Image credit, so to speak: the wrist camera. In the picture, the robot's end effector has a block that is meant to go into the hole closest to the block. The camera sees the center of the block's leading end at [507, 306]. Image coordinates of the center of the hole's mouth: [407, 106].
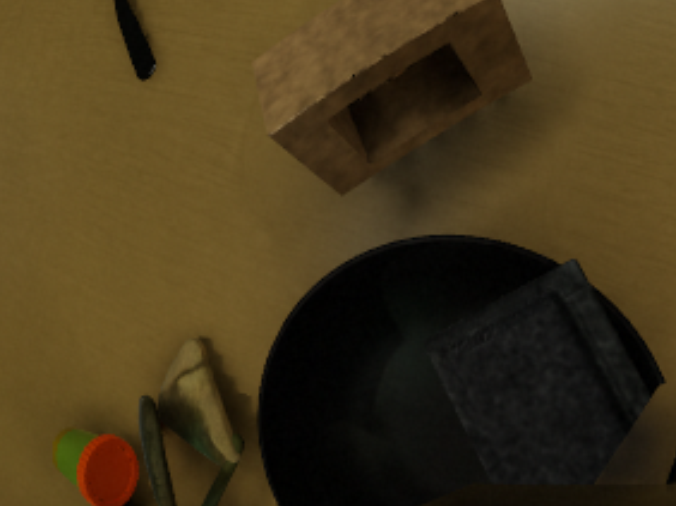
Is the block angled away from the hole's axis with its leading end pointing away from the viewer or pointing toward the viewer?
Toward
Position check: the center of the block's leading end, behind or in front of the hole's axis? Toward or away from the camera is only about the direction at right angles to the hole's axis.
Behind
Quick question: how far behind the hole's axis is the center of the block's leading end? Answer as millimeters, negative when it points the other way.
6.0
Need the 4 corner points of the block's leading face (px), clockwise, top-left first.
[419, 340], [574, 254], [583, 278], [453, 349]
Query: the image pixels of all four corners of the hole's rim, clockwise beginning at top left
[325, 120], [452, 40], [482, 95], [370, 164]
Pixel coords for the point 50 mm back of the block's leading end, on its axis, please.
[584, 454]
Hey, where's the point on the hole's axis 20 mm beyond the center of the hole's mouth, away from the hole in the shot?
[425, 142]
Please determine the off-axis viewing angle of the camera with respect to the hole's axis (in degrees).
46°
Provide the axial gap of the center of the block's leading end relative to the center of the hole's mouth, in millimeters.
86.1 mm
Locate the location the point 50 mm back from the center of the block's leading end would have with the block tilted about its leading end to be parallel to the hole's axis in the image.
[585, 454]
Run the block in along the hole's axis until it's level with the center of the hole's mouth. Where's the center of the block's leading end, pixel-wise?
[410, 116]
